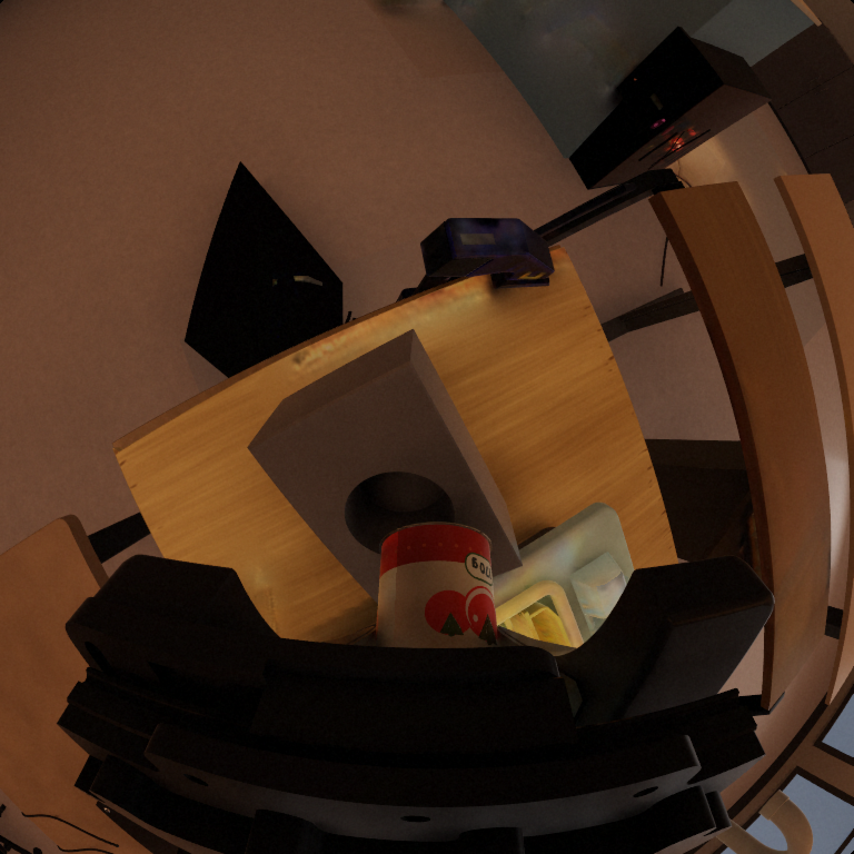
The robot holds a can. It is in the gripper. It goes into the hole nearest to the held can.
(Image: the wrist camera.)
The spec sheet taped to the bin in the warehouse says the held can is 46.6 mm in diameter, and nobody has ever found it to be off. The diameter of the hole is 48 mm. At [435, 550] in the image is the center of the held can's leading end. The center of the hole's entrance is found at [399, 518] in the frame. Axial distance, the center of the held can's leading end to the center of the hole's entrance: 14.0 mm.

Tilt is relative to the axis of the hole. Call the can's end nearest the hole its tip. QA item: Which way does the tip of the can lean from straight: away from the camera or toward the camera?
The tip leans 19.4° toward the camera.
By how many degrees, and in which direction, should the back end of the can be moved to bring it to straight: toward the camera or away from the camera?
19.4°, toward the camera
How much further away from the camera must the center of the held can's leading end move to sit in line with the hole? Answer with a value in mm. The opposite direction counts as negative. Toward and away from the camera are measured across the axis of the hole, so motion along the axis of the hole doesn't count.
-6
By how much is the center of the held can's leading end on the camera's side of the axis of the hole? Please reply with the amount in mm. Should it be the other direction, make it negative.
-6
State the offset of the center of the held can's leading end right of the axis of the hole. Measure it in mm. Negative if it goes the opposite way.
16
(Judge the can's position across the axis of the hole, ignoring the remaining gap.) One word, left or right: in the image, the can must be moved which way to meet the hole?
left
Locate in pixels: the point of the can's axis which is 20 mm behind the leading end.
[436, 595]
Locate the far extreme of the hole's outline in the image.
[400, 557]
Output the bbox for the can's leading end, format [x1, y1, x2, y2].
[379, 521, 491, 572]
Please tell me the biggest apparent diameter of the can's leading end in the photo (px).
112
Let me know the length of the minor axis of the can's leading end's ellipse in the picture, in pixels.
51
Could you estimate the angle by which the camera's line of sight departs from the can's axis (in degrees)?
62.9
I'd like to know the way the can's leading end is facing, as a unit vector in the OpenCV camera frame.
[0.00, -0.72, 0.70]
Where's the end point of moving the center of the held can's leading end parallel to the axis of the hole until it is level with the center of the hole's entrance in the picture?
[434, 528]
